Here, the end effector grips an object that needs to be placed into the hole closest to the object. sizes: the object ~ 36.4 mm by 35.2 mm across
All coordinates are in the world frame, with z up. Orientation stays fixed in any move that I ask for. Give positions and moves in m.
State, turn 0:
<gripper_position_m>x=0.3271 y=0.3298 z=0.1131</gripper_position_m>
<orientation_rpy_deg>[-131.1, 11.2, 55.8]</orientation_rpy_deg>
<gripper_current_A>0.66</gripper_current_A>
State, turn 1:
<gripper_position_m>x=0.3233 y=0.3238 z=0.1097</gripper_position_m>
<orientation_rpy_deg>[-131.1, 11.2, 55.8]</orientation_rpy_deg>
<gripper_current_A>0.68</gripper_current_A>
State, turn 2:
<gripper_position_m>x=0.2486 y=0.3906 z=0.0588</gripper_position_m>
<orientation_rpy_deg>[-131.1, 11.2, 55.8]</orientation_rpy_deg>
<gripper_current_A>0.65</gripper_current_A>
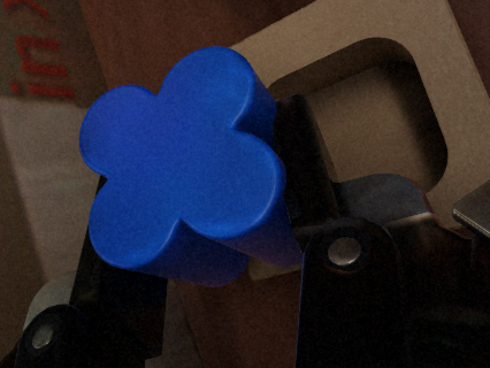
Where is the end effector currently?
x=0.2486 y=0.3906 z=0.0588
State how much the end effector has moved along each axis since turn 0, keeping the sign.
x=-0.0785 y=0.0608 z=-0.0543
